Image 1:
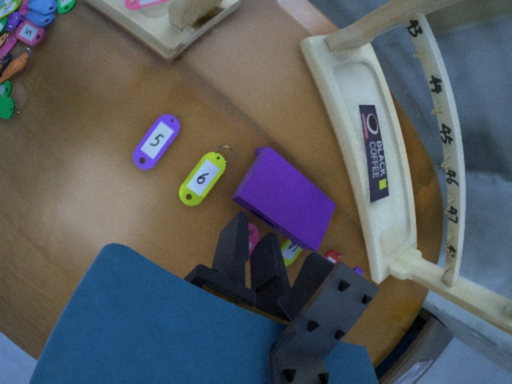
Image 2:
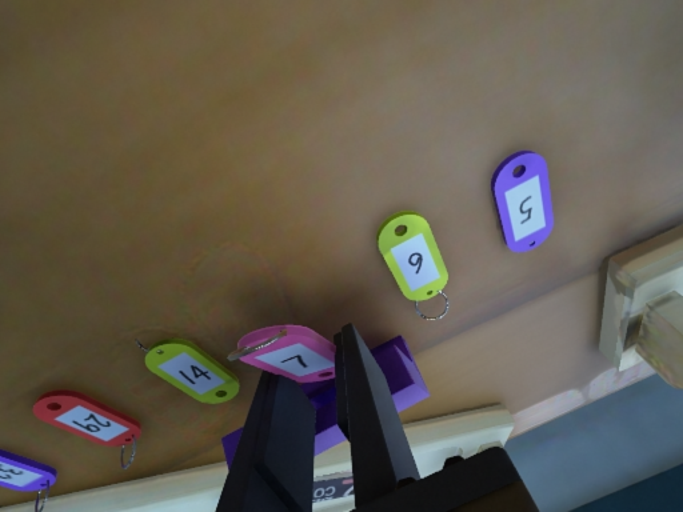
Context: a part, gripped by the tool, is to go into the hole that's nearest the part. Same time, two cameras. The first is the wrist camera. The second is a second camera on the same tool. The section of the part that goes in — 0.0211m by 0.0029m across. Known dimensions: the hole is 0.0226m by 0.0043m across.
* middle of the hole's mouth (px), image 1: (263, 218)
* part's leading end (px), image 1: (253, 224)
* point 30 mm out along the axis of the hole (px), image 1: (243, 255)
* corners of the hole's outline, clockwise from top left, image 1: (249, 210), (252, 210), (276, 227), (273, 227)
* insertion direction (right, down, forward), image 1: [0.46, -0.80, 0.37]
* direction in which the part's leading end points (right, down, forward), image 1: [0.48, -0.82, 0.31]
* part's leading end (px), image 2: (332, 374)
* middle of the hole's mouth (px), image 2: (337, 391)
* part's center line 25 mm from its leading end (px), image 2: (300, 357)
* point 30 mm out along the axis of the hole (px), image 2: (303, 381)
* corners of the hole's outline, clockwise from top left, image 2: (308, 400), (361, 371), (366, 382), (312, 411)
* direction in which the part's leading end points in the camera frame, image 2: [0.36, 0.44, 0.82]
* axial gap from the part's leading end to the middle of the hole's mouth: 6.5 mm
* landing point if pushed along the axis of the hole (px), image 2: (338, 376)
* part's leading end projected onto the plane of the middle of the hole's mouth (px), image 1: (257, 217)
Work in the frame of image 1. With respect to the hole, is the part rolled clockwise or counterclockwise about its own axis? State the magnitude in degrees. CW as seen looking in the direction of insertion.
12° clockwise
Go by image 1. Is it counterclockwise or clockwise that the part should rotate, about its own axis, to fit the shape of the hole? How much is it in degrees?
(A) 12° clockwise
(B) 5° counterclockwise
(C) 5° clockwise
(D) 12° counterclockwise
D
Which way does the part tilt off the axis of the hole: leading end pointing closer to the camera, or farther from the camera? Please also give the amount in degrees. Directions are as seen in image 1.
4° closer
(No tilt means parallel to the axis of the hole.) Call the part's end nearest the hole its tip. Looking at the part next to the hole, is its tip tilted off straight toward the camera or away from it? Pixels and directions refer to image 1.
Its tip is tilted off toward the camera.
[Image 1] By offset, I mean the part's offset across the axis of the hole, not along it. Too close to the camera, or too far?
Too far.
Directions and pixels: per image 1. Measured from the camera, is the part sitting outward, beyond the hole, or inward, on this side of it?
Outward
